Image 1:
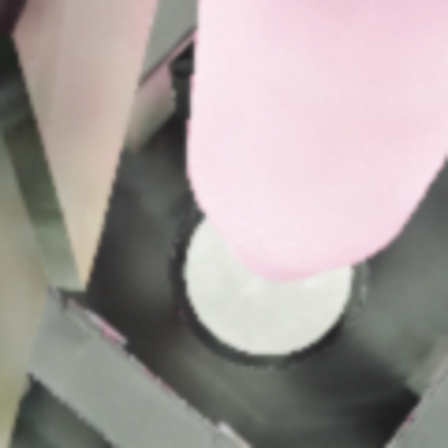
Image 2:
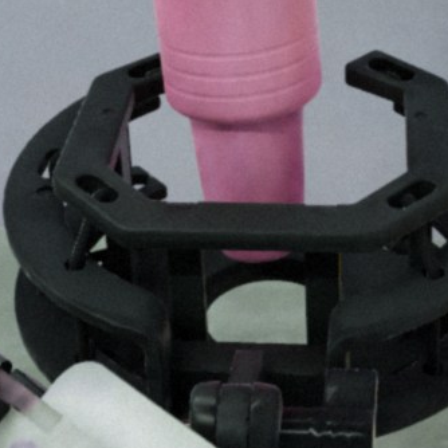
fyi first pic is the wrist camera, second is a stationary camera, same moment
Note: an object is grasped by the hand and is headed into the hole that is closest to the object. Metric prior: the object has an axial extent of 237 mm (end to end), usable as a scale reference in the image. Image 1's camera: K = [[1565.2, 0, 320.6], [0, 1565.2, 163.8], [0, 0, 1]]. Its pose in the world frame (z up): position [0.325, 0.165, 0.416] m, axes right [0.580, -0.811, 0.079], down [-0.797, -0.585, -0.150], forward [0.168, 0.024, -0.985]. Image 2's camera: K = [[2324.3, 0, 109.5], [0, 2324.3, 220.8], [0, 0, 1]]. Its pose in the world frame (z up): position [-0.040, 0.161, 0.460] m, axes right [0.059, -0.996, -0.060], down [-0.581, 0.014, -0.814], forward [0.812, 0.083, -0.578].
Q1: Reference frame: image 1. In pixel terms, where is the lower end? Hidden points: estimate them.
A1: (280, 233)

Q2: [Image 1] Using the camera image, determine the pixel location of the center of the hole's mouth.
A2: (267, 270)

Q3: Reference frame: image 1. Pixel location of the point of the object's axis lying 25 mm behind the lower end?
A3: (297, 184)

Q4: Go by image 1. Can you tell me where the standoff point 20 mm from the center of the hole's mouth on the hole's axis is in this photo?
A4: (273, 258)

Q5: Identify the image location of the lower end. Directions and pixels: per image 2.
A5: (259, 247)

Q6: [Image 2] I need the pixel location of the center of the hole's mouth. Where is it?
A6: (268, 303)

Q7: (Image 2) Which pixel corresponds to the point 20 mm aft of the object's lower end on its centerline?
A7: (251, 160)

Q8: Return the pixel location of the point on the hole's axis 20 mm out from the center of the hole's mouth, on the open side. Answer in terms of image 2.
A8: (266, 226)

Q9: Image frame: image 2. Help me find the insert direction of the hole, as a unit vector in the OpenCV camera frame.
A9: [0.06, 0.81, 0.58]

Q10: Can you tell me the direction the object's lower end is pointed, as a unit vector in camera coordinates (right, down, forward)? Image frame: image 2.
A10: [0.12, 0.90, 0.43]

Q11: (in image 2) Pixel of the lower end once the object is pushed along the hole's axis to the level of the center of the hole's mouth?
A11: (260, 289)

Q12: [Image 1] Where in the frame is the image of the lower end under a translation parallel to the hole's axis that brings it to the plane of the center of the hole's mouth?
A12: (277, 240)

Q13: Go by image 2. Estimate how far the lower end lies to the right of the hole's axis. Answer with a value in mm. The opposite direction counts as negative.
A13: -1.5

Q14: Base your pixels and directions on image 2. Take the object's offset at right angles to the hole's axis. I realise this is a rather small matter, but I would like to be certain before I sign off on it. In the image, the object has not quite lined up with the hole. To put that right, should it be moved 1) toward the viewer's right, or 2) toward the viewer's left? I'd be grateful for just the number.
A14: 1

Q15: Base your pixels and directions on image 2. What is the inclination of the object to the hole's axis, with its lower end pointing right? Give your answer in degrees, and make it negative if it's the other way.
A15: 4

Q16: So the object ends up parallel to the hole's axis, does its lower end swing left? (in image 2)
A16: yes

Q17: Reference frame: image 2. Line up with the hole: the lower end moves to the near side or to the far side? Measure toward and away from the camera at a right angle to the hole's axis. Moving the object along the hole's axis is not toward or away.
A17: near side

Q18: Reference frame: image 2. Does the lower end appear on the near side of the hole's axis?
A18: no

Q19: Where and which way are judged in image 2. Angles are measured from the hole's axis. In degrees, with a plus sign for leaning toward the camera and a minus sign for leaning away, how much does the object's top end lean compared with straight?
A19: -10°

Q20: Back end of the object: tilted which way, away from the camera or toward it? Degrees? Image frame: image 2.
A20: Away from the camera, 10°

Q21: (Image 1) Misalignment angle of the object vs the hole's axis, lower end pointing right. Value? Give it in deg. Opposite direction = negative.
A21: -2
